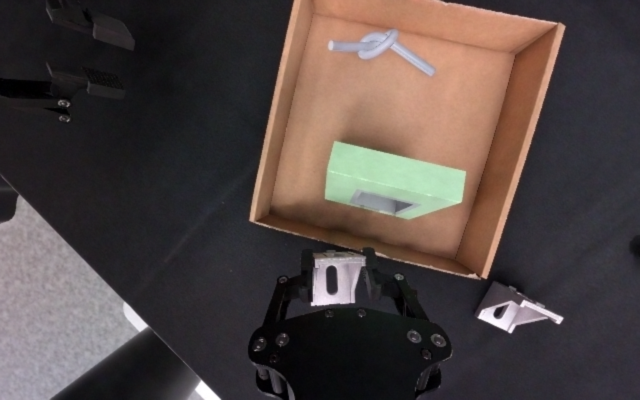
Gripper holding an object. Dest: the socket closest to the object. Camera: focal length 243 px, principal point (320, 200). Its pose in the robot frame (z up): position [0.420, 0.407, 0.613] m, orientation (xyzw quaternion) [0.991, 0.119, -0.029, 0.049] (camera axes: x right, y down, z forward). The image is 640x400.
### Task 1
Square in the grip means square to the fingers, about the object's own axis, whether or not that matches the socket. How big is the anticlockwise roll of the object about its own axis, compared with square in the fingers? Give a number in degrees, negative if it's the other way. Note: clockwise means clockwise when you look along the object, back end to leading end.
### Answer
-9
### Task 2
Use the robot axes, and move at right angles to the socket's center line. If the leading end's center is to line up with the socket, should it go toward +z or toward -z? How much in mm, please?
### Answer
Can't tell exactly from this view: somewhere between 2.0 mm -z and 10.0 mm +z. I'd look again from closer, or from another side.
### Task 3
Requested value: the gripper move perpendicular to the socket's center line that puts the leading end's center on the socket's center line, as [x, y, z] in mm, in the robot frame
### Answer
[25.3, 0.5, 1.6]
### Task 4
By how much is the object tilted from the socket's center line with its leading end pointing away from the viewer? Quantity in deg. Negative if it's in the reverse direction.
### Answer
-6
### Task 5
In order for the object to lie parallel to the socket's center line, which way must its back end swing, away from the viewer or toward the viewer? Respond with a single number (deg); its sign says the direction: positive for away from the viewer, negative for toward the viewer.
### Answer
-6
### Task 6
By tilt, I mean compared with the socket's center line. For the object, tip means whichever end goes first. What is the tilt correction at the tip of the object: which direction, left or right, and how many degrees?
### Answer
Right, 15°
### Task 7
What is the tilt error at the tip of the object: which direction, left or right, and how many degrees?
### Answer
Left, 15°
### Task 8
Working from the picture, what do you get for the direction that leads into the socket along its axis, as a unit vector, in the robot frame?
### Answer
[0.00, 0.96, -0.29]
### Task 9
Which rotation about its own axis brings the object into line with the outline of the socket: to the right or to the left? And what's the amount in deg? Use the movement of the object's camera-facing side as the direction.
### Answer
8° left
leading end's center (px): (334, 251)
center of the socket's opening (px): (380, 203)
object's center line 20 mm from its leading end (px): (335, 279)
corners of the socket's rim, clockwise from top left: (361, 191), (413, 204), (394, 213), (353, 203)
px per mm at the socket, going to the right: 1.3
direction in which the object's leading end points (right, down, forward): [-0.03, -0.99, 0.12]
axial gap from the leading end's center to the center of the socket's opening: 43.3 mm
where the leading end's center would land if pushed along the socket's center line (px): (347, 196)
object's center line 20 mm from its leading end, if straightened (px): (328, 278)
